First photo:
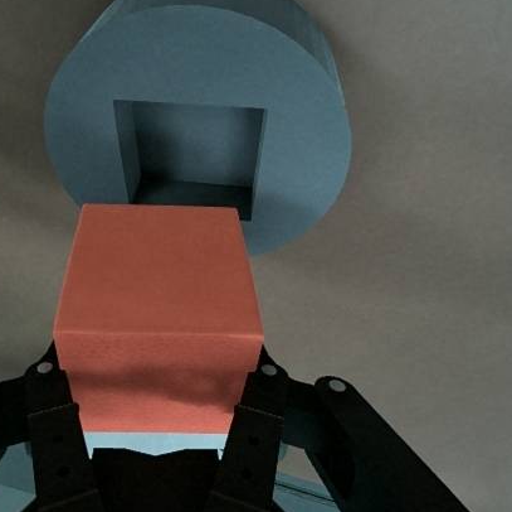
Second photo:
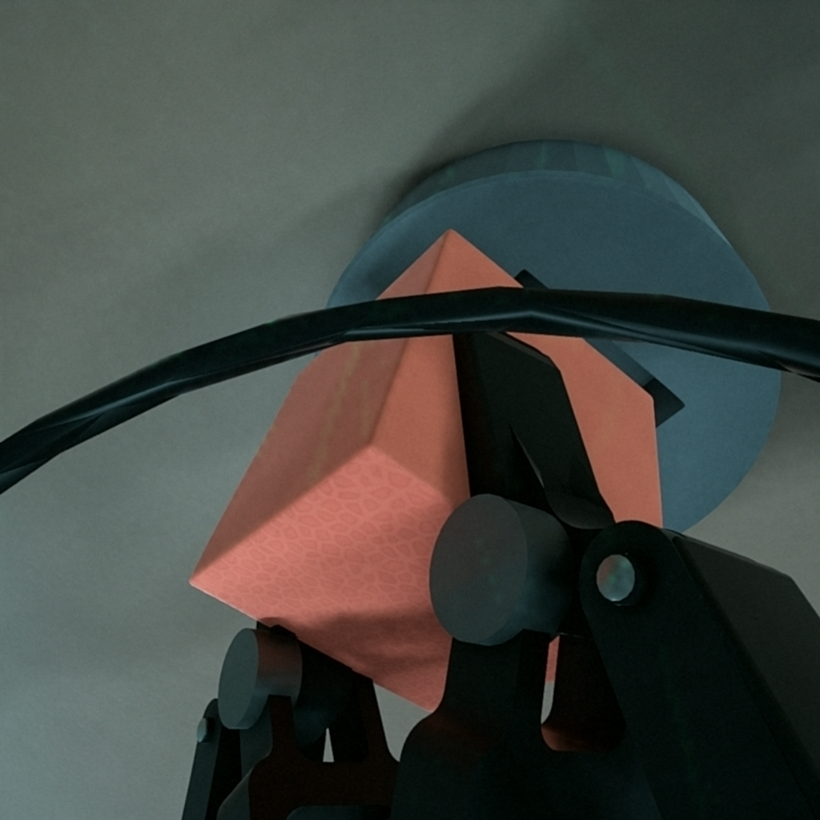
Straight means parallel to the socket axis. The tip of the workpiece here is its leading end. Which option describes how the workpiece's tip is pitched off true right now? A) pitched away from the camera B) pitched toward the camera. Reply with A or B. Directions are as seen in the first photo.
A
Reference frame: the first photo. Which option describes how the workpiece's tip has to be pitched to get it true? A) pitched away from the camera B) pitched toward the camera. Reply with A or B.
B
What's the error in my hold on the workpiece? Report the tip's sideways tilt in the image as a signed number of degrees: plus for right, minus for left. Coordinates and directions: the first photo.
-9.3°
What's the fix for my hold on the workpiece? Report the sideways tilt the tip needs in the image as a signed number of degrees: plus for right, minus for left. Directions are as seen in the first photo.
9.3°
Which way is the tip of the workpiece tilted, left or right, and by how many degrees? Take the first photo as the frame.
Left, 9.3 degrees
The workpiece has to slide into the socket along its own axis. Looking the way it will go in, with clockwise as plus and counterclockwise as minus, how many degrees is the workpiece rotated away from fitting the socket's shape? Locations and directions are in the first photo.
+3.4°
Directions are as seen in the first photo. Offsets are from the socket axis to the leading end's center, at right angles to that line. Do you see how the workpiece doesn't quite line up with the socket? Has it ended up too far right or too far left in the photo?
It's ended up too far left.
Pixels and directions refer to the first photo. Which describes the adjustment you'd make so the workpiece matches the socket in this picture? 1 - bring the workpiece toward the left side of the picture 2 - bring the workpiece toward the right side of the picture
2
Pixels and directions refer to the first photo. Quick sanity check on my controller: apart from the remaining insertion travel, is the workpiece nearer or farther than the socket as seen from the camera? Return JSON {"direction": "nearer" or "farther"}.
{"direction": "farther"}
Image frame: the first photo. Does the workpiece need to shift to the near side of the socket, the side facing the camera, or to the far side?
near
